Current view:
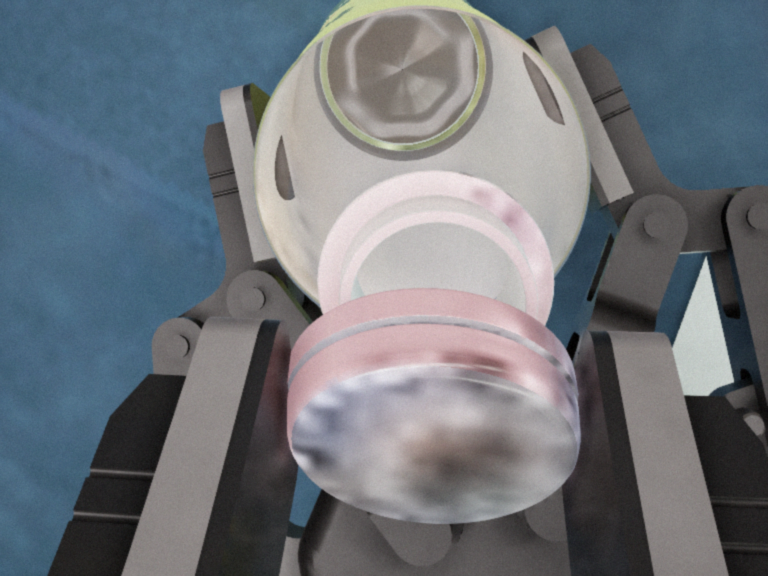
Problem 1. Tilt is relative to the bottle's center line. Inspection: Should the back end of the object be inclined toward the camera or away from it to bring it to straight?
The back end should be inclined 28° toward the camera.

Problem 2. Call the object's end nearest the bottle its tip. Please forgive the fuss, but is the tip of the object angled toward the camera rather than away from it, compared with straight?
Yes

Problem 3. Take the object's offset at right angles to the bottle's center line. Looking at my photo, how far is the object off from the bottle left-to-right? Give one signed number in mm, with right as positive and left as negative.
-0.6 mm

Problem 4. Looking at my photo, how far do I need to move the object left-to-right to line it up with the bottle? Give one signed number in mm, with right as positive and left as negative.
+0.6 mm

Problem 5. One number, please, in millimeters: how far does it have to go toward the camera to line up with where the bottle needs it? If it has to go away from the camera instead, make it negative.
-0.6 mm

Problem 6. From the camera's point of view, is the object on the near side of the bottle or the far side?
The near side.

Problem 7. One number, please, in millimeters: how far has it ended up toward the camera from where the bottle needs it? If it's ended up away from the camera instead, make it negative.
+0.6 mm
